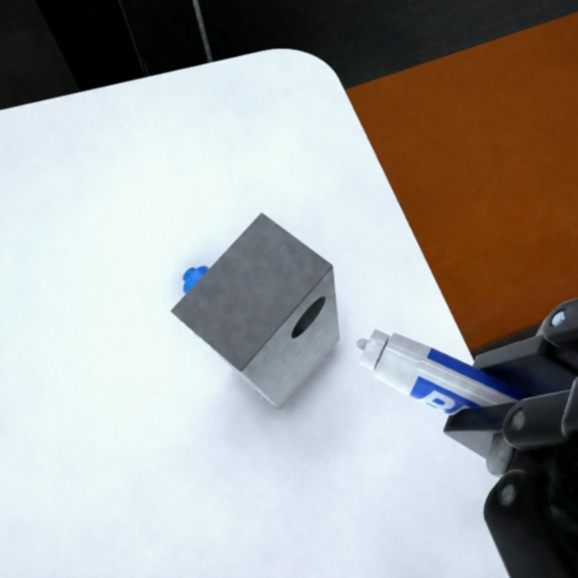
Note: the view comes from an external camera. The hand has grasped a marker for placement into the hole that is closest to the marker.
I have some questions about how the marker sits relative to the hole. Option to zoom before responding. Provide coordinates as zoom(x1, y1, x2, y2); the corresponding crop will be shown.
zoom(240, 220, 550, 530)
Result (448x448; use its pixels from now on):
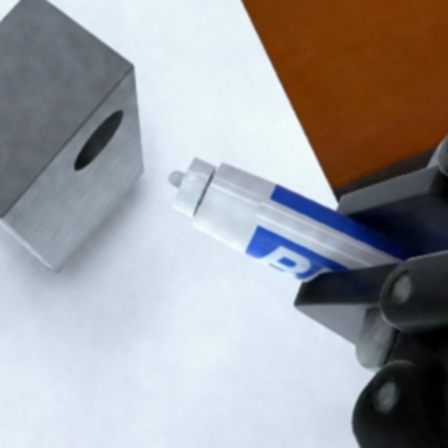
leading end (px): (169, 175)
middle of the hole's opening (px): (99, 140)
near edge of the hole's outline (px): (91, 135)
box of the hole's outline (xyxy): [74, 110, 123, 170]
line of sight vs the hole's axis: 76.3 degrees
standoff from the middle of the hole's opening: 20 mm
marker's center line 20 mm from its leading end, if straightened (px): (241, 231)
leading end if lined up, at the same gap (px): (162, 190)
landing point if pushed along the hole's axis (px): (103, 123)
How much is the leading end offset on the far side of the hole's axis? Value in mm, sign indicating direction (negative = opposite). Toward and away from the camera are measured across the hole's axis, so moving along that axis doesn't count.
-7
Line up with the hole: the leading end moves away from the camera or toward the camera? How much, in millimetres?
away, 7 mm
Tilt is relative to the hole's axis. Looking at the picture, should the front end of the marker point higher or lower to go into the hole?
higher
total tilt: 13.0 degrees
